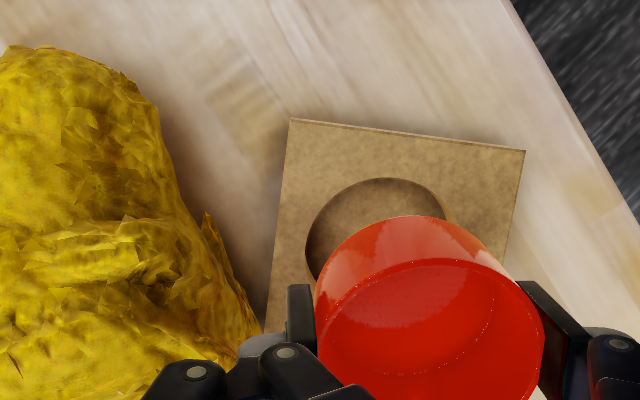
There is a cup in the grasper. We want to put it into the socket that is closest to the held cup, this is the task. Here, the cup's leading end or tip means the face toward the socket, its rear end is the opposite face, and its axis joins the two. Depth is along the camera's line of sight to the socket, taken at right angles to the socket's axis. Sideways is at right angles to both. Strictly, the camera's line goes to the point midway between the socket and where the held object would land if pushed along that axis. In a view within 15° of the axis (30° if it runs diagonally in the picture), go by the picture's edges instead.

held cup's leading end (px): (406, 299)
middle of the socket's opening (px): (384, 256)
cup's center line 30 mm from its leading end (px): (426, 357)
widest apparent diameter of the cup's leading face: 185 px
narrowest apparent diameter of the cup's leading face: 159 px
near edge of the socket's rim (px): (346, 187)
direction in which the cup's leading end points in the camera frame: [-0.03, -0.35, 0.94]
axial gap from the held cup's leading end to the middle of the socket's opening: 36.5 mm
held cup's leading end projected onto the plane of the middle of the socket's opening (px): (387, 265)
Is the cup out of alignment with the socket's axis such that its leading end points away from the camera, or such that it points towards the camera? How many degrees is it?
towards, 8°
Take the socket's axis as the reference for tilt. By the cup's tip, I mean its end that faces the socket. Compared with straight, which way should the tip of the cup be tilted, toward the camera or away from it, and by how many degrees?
Away from the camera, 8°
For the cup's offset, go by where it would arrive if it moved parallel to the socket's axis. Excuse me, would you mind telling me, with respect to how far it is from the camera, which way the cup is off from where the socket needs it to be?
Too far from the camera
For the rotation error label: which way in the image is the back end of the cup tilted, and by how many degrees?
Left, 5°
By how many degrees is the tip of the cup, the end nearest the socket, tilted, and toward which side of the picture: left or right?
5° to the right
